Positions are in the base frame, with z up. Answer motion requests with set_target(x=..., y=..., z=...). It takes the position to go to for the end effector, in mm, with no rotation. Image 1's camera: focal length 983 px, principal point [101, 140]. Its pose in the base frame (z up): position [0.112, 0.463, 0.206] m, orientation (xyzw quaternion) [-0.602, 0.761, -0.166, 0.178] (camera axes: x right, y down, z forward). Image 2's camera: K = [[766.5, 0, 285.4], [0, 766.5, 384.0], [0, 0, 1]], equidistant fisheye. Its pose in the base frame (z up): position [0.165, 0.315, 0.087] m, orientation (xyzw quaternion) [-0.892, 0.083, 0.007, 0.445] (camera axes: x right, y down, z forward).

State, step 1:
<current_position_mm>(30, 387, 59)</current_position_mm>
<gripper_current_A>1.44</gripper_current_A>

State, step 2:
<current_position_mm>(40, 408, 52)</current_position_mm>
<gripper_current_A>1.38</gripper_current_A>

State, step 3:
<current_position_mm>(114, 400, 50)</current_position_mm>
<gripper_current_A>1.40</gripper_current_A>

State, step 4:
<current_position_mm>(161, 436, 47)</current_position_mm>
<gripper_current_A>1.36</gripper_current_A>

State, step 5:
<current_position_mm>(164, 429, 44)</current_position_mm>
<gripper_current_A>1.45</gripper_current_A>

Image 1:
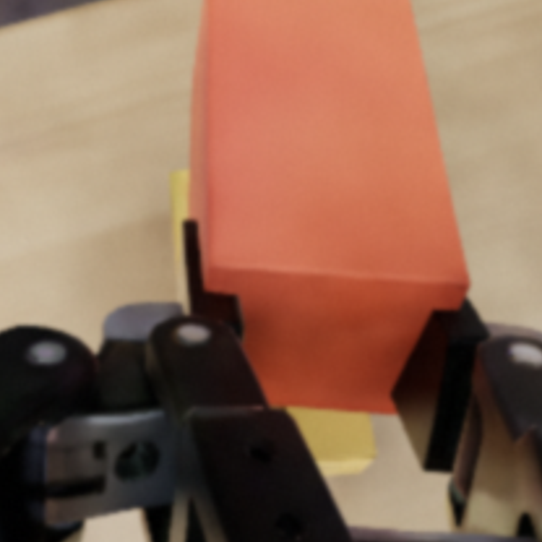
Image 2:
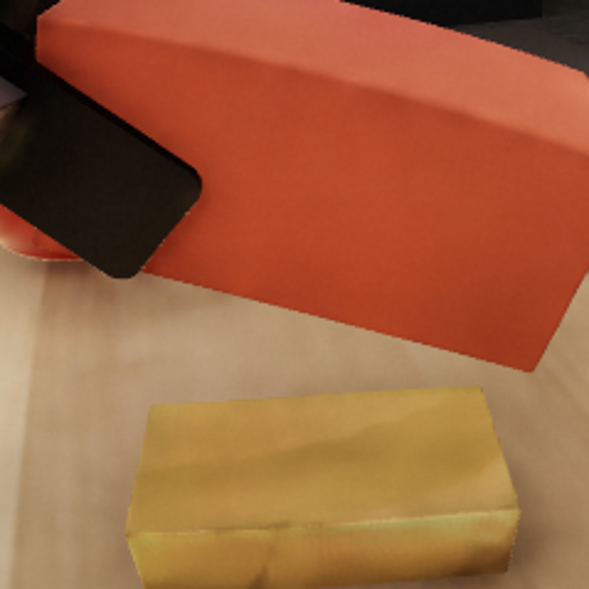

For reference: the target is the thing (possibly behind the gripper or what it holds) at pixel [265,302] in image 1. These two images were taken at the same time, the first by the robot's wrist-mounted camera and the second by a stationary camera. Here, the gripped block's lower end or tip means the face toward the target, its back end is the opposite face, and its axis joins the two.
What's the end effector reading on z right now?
44
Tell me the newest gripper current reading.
1.45 A
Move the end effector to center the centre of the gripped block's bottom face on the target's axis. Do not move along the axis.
set_target(x=164, y=429, z=44)
